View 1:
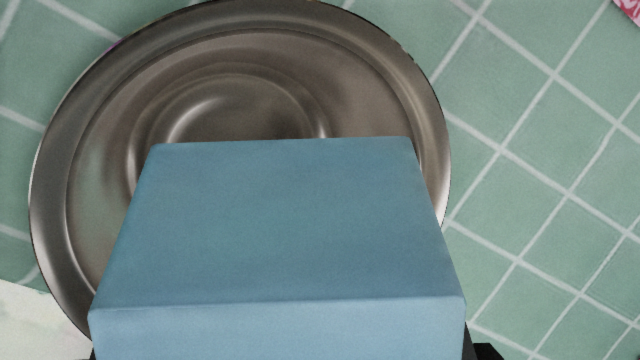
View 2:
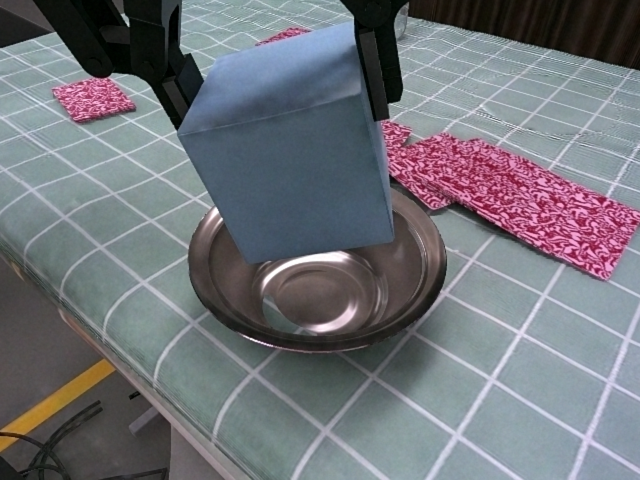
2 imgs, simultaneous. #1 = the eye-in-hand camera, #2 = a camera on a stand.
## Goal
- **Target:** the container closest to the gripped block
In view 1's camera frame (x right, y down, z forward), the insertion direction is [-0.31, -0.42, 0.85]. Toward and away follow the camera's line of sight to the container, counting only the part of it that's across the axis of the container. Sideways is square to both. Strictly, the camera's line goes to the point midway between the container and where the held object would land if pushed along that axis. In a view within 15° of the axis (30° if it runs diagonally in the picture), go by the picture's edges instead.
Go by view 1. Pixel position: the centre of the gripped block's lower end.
(285, 251)
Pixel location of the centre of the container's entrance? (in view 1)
(258, 212)
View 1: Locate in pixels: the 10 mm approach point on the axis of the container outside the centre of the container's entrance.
(265, 227)
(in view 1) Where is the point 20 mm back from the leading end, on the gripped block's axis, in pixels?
(285, 294)
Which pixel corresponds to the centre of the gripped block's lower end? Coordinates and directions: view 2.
(321, 203)
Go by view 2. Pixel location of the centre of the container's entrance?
(317, 243)
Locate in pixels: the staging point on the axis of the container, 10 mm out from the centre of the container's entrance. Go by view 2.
(317, 229)
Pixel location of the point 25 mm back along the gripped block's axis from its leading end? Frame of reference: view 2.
(306, 161)
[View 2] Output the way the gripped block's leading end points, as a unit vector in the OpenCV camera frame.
[0.26, 0.71, 0.65]
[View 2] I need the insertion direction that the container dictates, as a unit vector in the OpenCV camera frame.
[-0.01, 0.74, 0.67]
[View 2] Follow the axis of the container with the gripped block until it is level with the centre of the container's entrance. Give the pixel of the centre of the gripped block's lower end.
(320, 242)
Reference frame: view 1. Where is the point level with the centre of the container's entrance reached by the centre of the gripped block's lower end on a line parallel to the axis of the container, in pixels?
(263, 209)
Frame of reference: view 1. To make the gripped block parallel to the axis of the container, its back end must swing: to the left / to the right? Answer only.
Right
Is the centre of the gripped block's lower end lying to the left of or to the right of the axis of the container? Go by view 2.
Right
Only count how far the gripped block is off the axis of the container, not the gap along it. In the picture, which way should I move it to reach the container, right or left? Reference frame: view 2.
left
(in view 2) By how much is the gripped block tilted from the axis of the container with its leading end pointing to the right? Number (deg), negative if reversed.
16
